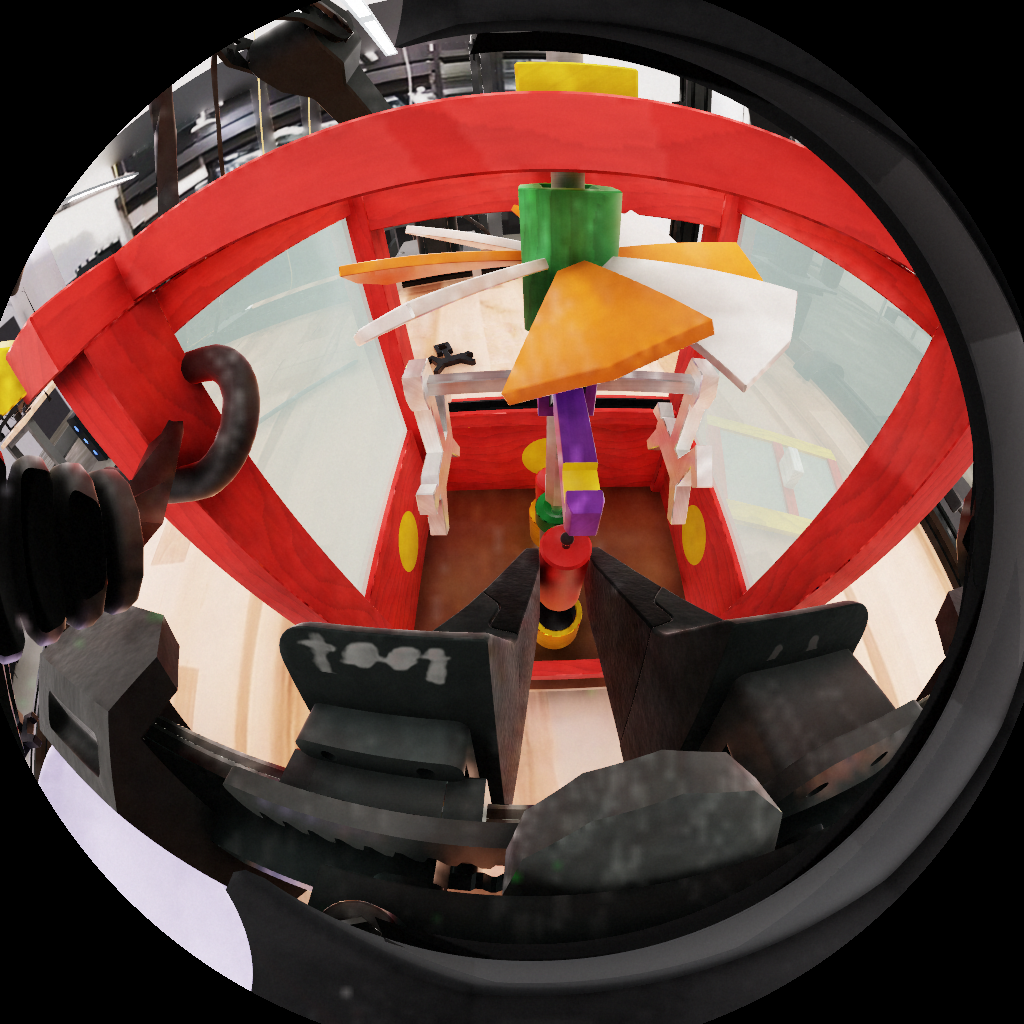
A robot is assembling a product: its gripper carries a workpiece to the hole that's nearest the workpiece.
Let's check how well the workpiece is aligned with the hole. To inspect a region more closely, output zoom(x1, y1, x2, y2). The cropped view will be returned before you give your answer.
zoom(460, 490, 640, 670)
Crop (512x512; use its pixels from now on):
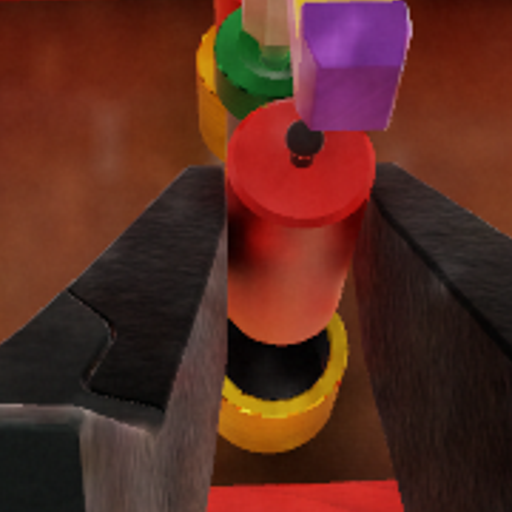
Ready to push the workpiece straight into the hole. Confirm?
Yes. It's lined up and straight, so slide it straight in.
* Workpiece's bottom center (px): (280, 291)
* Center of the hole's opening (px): (273, 346)
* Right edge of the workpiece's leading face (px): (338, 298)
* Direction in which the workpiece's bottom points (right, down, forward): [0.04, 0.57, 0.82]
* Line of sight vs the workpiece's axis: 23°
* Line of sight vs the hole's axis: 21°
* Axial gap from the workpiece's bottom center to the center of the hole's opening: 18.9 mm
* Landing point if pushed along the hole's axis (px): (273, 348)
